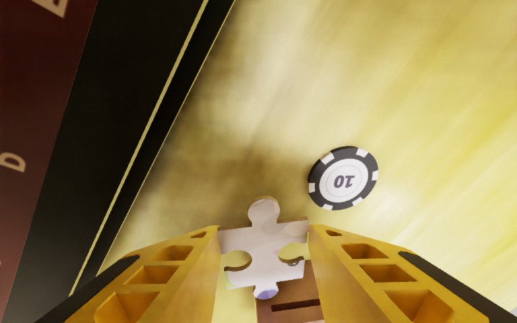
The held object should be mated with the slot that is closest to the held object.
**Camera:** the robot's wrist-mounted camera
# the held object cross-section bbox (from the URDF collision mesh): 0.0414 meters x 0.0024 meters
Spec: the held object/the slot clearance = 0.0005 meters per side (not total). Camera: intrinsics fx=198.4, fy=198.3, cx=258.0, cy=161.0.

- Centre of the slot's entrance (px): (308, 303)
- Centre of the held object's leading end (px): (265, 296)
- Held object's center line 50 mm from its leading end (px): (264, 233)
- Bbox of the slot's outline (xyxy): [270, 295, 345, 312]
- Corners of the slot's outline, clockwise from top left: (270, 305), (342, 295), (345, 301), (271, 312)
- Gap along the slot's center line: 2.8 mm
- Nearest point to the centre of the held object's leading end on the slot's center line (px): (308, 300)
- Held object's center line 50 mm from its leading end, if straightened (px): (264, 231)
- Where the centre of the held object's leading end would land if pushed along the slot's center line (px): (265, 299)
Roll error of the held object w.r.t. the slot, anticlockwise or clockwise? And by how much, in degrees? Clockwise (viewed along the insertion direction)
Anticlockwise, 1 degree
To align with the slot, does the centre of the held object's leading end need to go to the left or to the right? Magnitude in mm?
Right, 24.1 mm
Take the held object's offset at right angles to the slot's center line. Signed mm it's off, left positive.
24.1 mm
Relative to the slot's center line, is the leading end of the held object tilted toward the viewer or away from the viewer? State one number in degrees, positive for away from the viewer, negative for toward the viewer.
1
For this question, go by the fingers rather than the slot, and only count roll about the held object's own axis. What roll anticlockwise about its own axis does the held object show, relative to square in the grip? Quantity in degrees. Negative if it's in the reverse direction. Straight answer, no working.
7
